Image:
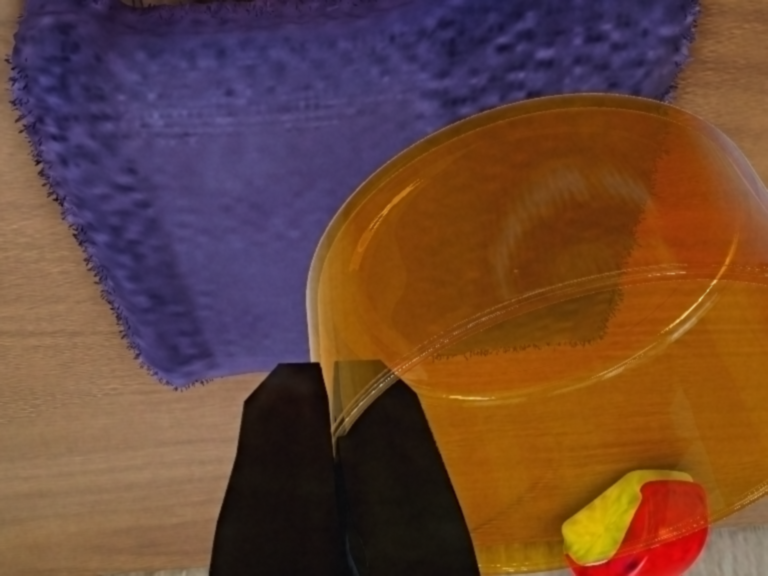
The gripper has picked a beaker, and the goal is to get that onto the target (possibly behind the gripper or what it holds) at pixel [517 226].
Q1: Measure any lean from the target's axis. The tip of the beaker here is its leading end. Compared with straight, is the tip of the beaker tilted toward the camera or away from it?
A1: The tip is tilted 5° away from the camera.
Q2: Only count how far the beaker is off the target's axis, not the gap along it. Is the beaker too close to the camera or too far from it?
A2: Too far
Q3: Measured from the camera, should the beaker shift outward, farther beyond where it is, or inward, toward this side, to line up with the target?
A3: Inward
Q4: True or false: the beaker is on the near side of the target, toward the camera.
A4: False
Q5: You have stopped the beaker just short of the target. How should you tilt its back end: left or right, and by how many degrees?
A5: Left, 2°
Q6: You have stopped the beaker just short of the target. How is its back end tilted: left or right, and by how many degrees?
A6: Right, 2°
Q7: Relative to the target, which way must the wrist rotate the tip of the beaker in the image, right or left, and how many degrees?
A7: Right, 2 degrees
